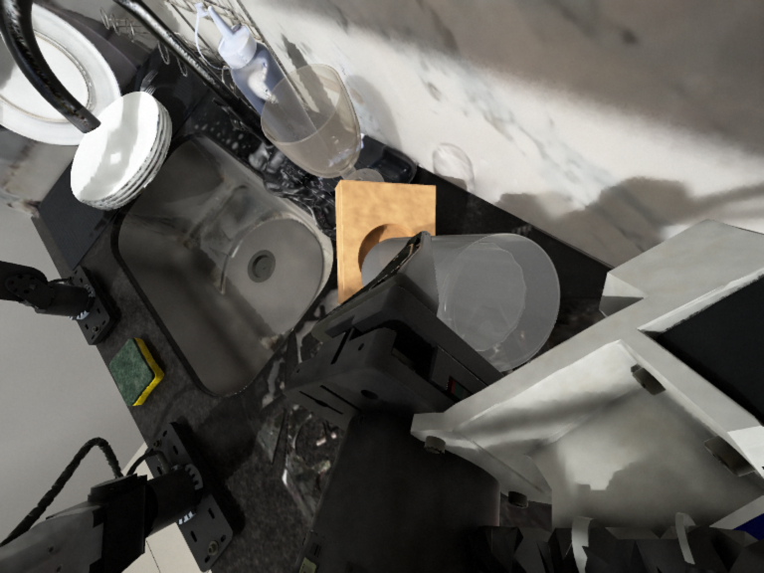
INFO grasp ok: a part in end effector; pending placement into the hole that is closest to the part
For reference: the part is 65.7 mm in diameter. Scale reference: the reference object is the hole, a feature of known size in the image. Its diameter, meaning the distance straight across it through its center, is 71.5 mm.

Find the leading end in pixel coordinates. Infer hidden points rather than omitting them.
(396, 274)
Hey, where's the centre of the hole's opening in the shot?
(392, 258)
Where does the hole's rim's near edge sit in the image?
(358, 253)
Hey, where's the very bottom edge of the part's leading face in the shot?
(390, 309)
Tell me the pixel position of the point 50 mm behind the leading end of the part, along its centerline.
(418, 280)
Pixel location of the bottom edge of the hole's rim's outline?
(387, 292)
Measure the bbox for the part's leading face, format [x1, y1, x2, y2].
[360, 237, 429, 309]
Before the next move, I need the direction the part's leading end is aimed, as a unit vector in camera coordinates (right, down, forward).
[-0.28, -0.14, 0.95]
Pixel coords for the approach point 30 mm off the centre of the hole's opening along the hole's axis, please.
(402, 259)
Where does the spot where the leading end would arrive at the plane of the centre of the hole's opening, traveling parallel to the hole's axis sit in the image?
(384, 271)
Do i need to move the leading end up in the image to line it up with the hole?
yes
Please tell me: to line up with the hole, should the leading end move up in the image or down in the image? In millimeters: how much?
up, 14.0 mm
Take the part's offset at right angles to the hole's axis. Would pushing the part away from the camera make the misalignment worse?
No
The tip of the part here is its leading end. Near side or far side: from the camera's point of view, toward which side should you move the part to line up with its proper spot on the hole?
Far side
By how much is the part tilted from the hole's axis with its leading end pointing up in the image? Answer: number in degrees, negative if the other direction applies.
1
